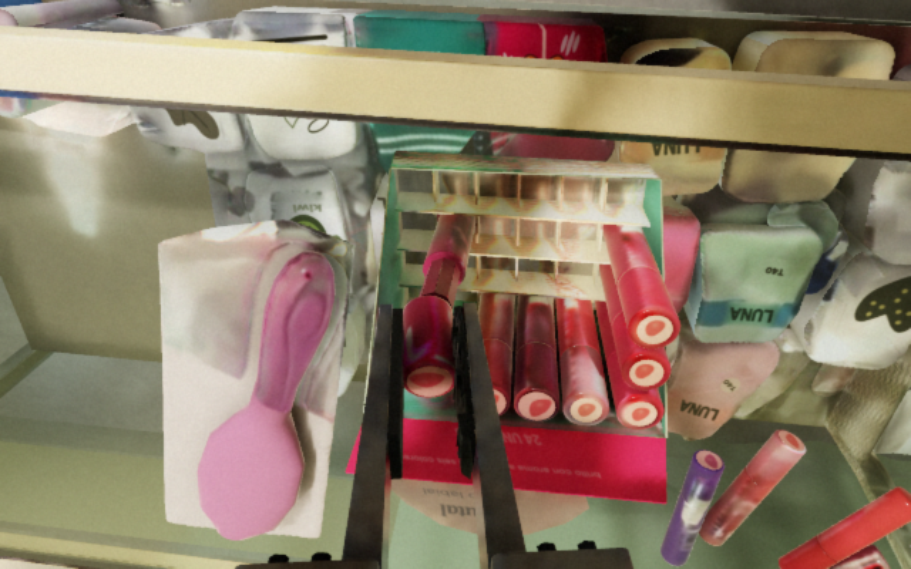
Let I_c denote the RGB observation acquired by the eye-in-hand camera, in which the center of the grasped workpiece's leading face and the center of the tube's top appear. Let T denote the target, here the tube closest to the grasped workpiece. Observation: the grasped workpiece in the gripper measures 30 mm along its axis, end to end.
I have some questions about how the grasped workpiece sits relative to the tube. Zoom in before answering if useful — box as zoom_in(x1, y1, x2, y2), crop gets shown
zoom_in(350, 270, 510, 430)
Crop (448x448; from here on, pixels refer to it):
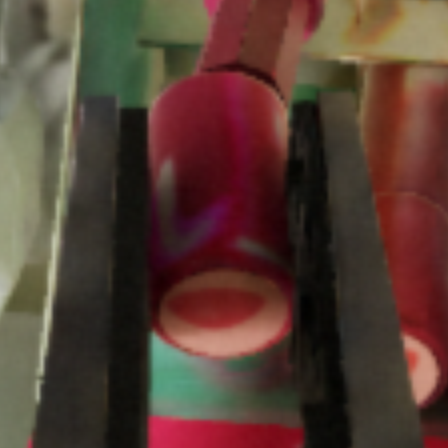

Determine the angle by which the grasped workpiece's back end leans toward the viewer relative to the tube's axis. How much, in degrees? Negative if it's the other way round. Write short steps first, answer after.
Leading end at (217, 121)
30 mm back along its center line: (223, 312)
If it were straight, that would be at (174, 275)
The difference has a component of 28.4 px away from the viewer
At about 7.32 px/mm, that's 28.4 / 7.32 = 3.9 mm
Its back end leans asin(3.9 / 30) = 7° that way, so its leading end points toward the viewer
Answer: -7

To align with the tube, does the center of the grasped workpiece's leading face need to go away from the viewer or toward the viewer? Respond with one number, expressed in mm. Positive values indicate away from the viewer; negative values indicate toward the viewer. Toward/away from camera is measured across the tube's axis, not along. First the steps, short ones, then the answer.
Leading end at (217, 121), tube at (236, 105)
Gap along the axis ≈ 6.9 mm
Pushed straight on, it lands at (226, 91)
Its miss has a component of 10.7 px toward the viewer
Scale that way ≈ 6.71 px/mm
Offset = 10.7 / 6.71 = 1.6 mm
Answer: 1.6

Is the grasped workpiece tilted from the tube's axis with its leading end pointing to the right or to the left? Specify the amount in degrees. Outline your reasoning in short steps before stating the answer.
Leading end at (217, 121)
30 mm back along its center line: (223, 312)
If it were straight, that would be at (174, 275)
The difference has a component of 56.9 px to the right
At about 9.42 px/mm, that's 56.9 / 9.42 = 6.0 mm
Its back end leans asin(6.0 / 30) = 12° that way, so its leading end points to the left
Answer: 12° left

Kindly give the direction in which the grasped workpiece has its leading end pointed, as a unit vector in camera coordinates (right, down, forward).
[-0.06, -0.64, 0.76]

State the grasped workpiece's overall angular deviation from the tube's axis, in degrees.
14
